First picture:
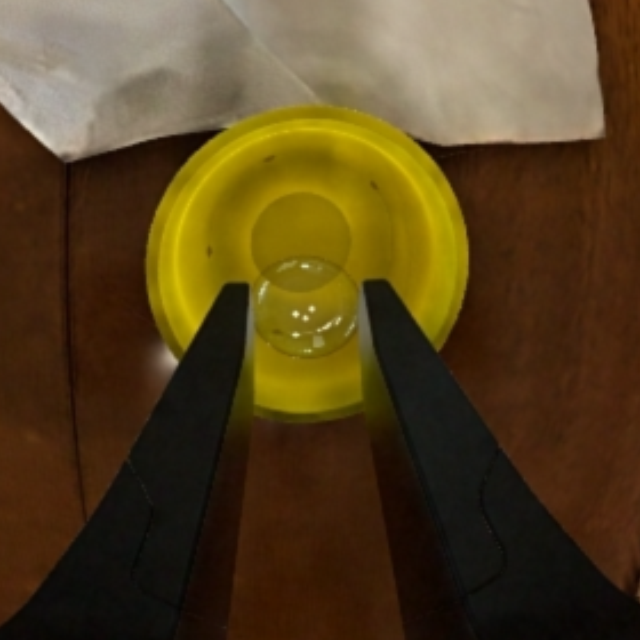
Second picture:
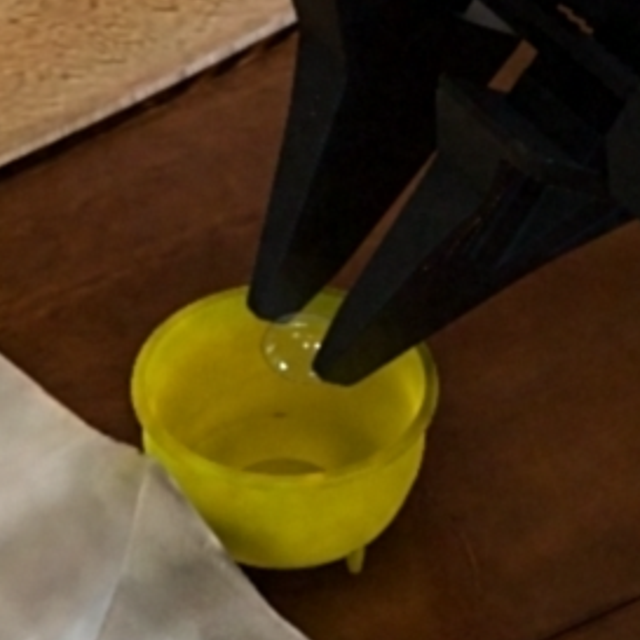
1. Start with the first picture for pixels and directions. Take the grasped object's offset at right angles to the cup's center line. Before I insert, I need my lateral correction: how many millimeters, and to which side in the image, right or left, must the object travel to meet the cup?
1.3 mm, right

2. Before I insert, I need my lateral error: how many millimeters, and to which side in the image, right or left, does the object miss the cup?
1.3 mm, left

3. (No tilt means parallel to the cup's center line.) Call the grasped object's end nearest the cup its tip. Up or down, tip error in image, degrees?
Up 10°

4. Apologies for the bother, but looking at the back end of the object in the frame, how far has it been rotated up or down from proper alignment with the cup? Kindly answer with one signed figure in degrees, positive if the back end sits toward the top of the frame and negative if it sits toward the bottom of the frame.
-10°

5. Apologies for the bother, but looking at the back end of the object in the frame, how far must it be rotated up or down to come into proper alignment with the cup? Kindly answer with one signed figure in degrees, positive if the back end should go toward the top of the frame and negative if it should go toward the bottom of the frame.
+10°

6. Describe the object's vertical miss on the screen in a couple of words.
Too far down

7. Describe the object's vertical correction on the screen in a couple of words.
Move it up
